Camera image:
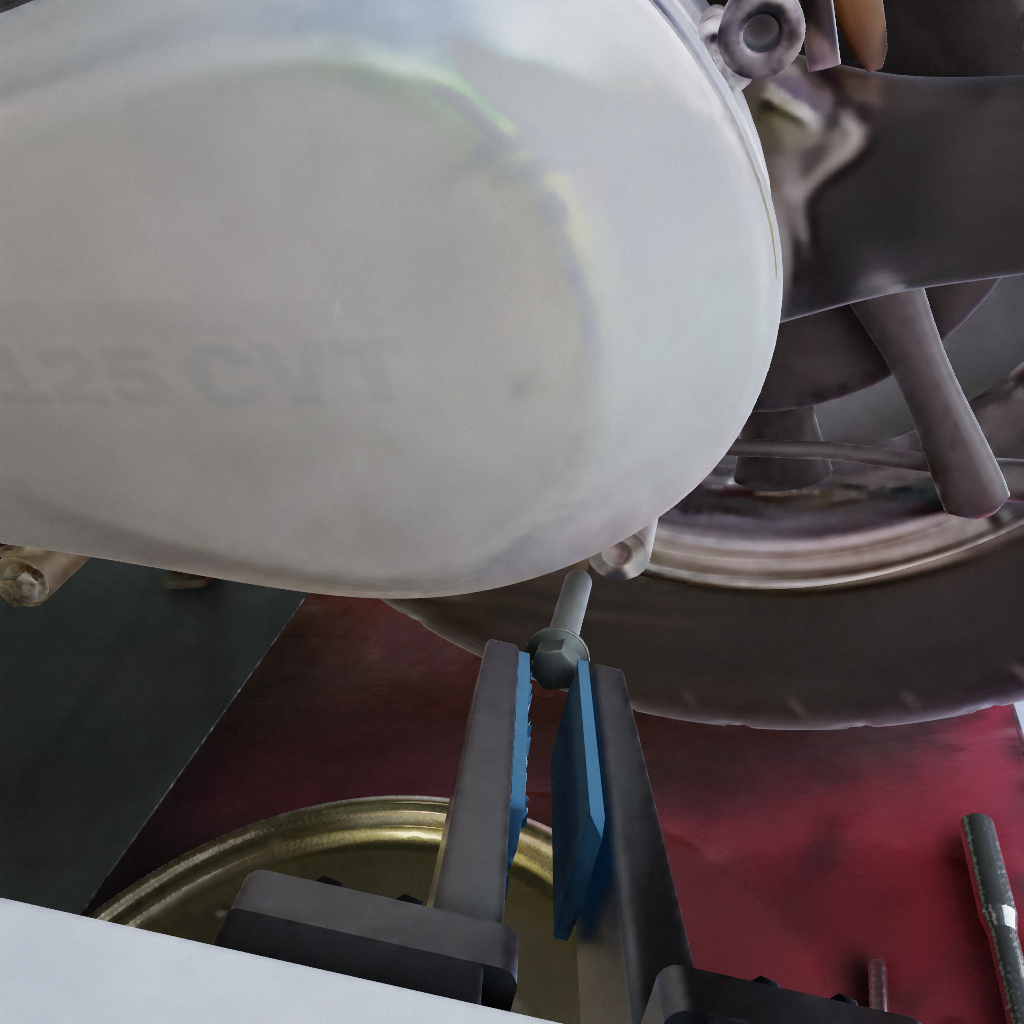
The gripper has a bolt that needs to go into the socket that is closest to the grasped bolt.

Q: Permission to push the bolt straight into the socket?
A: No. Swing the bolt's rear end 9 degrees farther from the camera, pivoting on its leading end. Move the bolt 7 mm right and 2 mm farther from the camera. Then slide it straight in.
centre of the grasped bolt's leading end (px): (578, 580)
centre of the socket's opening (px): (617, 554)
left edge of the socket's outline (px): (603, 551)
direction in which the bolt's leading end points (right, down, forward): [0.18, -0.35, 0.92]
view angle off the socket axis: 33 degrees
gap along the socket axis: 17 mm
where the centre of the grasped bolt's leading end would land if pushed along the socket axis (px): (589, 540)
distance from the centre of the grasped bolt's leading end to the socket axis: 7 mm
